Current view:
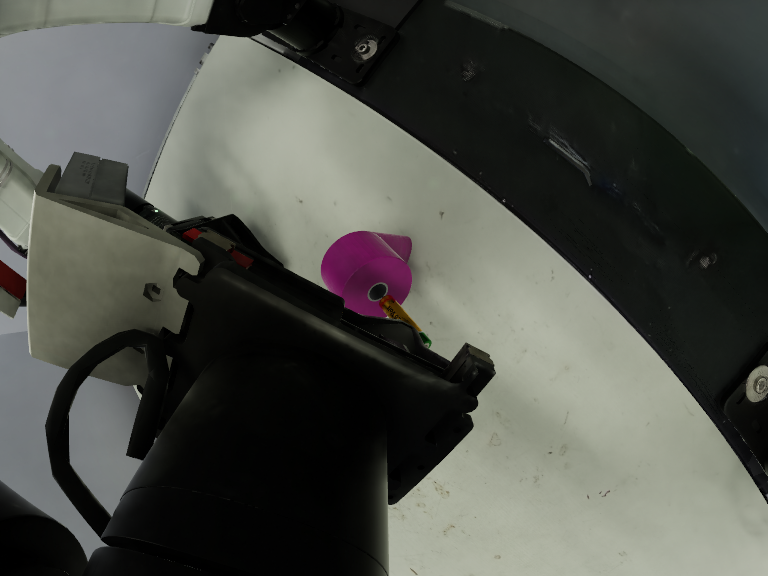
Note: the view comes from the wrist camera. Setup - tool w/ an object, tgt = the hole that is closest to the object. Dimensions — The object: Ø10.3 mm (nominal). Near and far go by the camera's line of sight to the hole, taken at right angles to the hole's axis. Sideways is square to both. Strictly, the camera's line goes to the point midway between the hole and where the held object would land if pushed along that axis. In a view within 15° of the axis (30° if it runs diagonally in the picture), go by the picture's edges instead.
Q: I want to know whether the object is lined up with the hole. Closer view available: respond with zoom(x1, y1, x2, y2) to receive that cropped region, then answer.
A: zoom(350, 250, 450, 350)
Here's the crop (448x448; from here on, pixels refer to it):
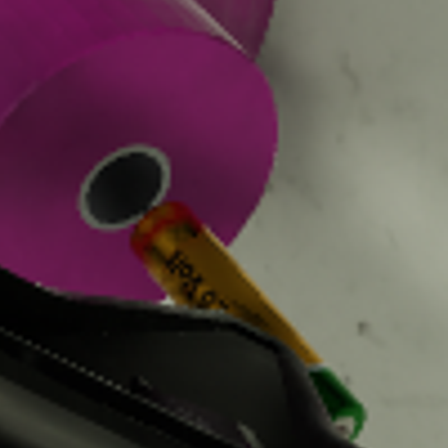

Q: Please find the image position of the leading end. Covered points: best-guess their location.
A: [159, 228]

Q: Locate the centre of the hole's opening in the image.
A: [125, 188]

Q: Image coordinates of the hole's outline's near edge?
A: [105, 164]

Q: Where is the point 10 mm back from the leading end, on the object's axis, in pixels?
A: [197, 272]

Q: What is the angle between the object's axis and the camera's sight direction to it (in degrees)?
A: 52°

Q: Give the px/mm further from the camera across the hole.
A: 4.8

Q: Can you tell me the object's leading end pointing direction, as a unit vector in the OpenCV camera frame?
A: [-0.50, -0.58, 0.64]

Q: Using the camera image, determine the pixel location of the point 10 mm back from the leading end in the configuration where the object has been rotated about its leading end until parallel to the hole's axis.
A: [194, 271]

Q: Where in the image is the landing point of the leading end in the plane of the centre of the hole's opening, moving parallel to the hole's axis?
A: [126, 186]
